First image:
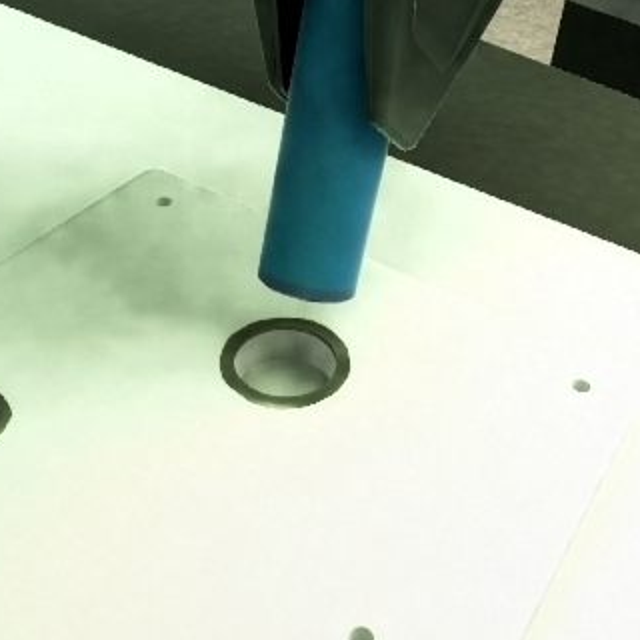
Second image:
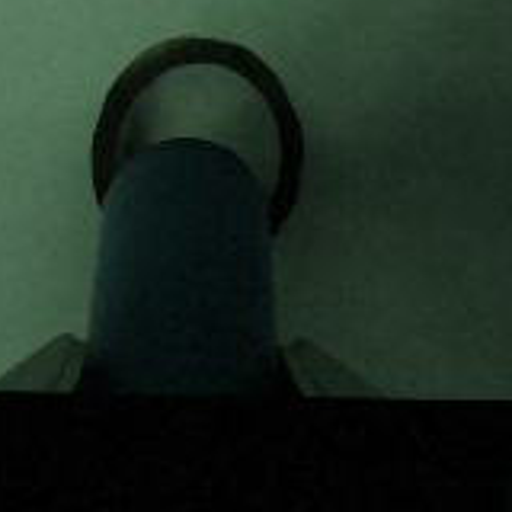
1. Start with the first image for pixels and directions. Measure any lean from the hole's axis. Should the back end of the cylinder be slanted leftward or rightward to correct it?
It should be slanted leftward.
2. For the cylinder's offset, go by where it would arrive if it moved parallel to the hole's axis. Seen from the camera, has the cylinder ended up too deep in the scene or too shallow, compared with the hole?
Too deep
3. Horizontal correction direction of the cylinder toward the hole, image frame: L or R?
L
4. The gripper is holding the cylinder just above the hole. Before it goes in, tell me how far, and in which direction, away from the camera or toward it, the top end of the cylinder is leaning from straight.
21.7 degrees, away from the camera
